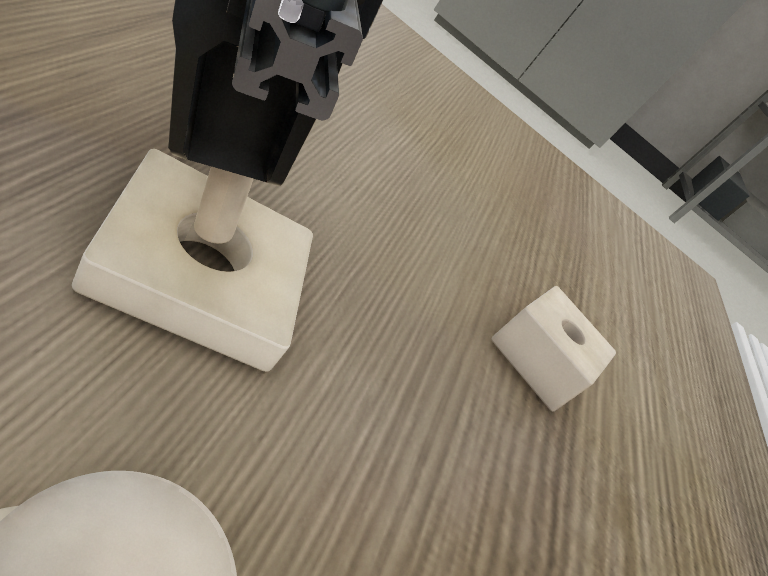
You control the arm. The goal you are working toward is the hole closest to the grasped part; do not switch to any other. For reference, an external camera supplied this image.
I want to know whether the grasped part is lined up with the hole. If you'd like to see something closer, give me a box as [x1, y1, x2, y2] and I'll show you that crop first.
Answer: [110, 160, 260, 310]
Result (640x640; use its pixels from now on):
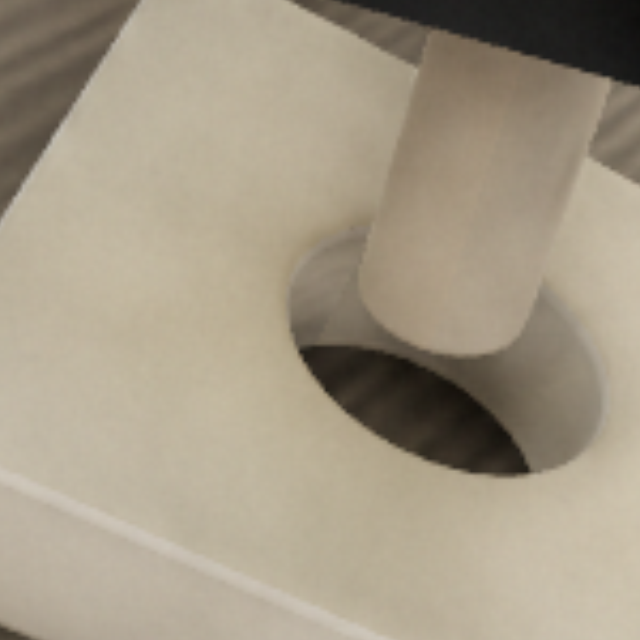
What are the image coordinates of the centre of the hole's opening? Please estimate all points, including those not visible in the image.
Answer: [455, 343]
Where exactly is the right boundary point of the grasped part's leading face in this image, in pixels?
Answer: [520, 337]
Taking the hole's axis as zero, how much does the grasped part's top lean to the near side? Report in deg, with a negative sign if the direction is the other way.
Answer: +1
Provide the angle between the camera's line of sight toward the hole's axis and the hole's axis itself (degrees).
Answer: 49
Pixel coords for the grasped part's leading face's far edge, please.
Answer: [467, 257]
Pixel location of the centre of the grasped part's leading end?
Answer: [440, 304]
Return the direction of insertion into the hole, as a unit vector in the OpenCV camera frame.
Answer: [-0.54, 0.62, 0.58]
